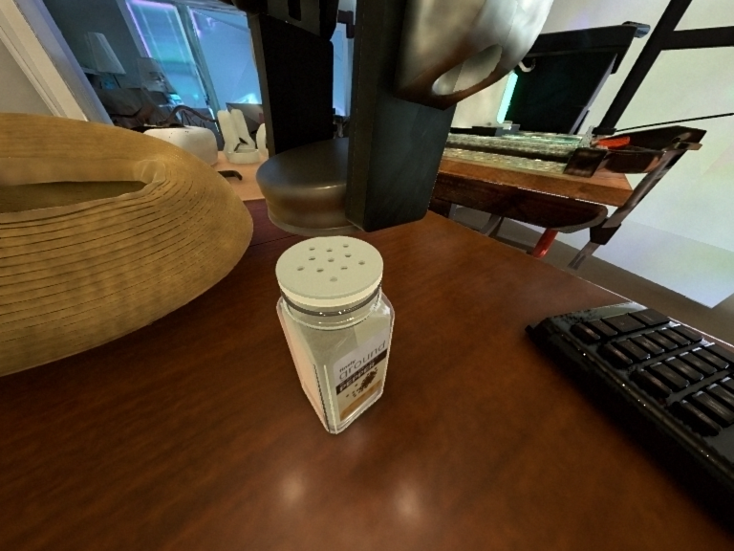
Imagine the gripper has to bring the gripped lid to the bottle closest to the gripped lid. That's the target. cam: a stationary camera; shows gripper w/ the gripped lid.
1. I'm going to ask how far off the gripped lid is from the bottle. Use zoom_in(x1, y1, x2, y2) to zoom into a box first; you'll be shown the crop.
zoom_in(190, 110, 420, 340)
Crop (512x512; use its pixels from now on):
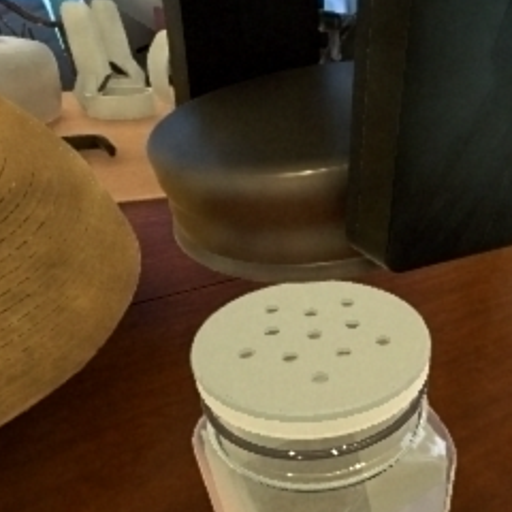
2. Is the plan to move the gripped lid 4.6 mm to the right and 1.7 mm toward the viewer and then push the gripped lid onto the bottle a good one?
No. That move goes the wrong way. Swing the gripped lid's rear end 8° to the right and 6° away from the viewer, pivoting on its leading end. Shift the gripped lid 4.6 mm to the left and 1.7 mm toward the viewer. Then guide it straight on.
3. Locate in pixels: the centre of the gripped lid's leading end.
(334, 194)
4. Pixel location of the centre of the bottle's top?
(314, 334)
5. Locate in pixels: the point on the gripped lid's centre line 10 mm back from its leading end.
(319, 120)
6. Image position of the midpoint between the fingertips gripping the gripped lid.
(322, 196)
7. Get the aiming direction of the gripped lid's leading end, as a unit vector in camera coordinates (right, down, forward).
[0.09, 0.70, 0.70]
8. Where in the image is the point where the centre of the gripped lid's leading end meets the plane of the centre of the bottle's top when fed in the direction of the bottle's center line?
(340, 327)
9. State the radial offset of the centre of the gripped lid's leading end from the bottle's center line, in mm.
4.9 mm
